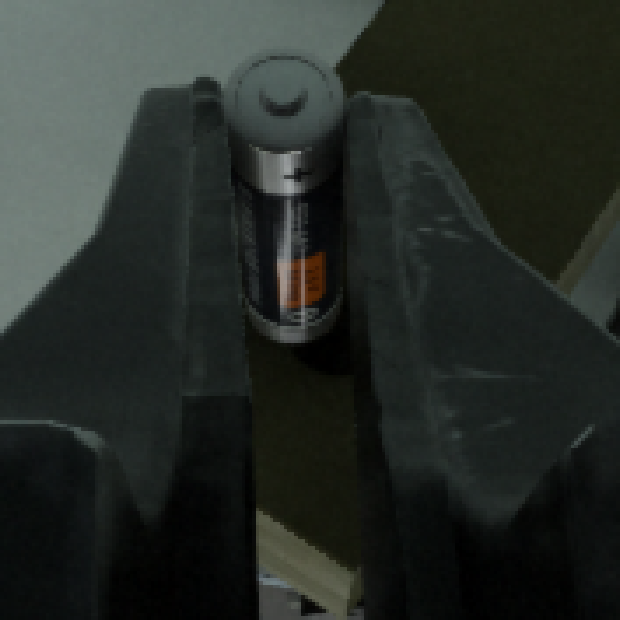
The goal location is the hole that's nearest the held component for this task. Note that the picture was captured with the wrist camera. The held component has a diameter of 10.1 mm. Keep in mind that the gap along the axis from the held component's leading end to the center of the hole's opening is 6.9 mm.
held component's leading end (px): [293, 301]
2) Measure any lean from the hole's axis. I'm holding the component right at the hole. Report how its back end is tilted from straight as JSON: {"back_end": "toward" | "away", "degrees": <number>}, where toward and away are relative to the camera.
{"back_end": "away", "degrees": 4.6}
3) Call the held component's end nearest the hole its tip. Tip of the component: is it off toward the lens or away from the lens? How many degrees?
Toward the lens, 4.6°
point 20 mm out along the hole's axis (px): [345, 255]
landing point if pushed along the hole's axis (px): [293, 321]
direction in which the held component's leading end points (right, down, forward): [0.03, 0.61, 0.79]
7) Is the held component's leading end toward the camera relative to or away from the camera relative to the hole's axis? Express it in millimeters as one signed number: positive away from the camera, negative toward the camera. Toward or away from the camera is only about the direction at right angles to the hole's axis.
0
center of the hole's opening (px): [340, 319]
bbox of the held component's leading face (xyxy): [244, 257, 342, 346]
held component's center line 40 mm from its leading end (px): [284, 111]
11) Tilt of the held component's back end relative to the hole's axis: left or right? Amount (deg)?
left, 1.2°
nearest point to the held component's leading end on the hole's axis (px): [341, 298]
